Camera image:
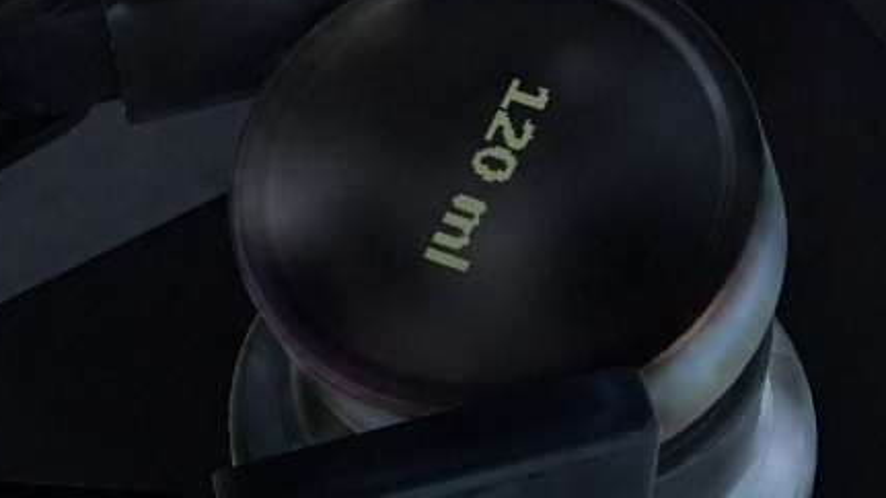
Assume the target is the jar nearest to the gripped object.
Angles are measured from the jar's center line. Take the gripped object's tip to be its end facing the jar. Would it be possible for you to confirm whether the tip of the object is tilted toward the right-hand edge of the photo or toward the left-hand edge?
It is tilted toward the right-hand edge.

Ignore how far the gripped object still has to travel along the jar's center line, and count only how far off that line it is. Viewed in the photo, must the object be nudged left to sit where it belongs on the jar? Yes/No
No

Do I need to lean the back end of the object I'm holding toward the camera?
No.

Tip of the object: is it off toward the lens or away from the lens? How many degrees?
Away from the lens, 11°
